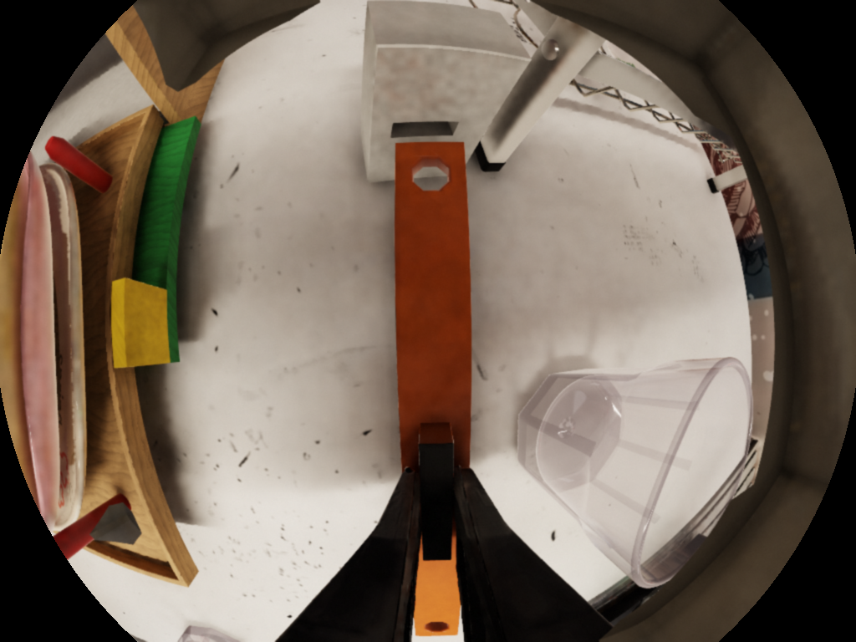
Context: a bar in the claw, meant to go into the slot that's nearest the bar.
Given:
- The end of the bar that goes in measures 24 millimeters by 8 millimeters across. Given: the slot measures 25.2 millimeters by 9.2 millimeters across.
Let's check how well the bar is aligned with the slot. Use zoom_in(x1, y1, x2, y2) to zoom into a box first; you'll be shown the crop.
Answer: zoom_in(240, 10, 570, 340)
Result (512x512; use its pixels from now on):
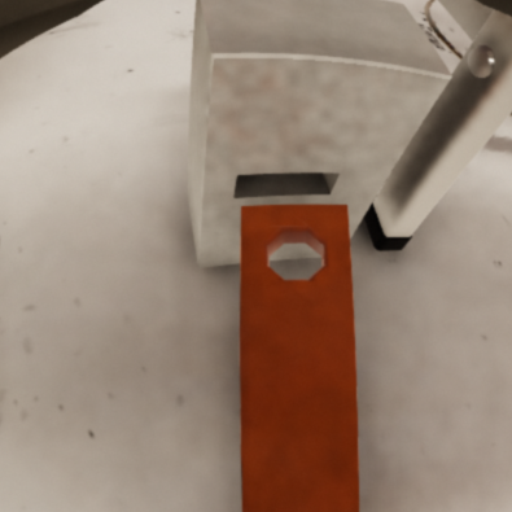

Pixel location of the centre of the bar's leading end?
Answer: (294, 212)

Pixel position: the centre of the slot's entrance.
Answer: (286, 184)

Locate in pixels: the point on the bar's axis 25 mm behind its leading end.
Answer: (296, 309)

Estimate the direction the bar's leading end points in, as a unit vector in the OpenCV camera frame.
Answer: [-0.02, -1.00, -0.04]

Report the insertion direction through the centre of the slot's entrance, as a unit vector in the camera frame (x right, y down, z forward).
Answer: [-0.19, -0.98, 0.03]

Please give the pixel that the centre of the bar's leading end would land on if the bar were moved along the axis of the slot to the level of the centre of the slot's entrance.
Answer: (286, 180)

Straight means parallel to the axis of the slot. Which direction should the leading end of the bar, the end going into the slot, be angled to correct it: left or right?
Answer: left

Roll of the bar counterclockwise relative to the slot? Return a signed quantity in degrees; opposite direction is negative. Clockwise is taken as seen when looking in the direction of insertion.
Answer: 12

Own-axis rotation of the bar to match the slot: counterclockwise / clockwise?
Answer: Clockwise

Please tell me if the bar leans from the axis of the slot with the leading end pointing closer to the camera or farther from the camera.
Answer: Closer

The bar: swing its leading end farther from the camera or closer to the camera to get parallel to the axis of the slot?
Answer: Farther

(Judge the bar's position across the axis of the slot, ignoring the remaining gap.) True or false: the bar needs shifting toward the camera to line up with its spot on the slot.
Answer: False

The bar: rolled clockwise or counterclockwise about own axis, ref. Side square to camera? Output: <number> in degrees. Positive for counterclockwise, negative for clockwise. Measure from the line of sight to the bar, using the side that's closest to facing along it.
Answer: -1
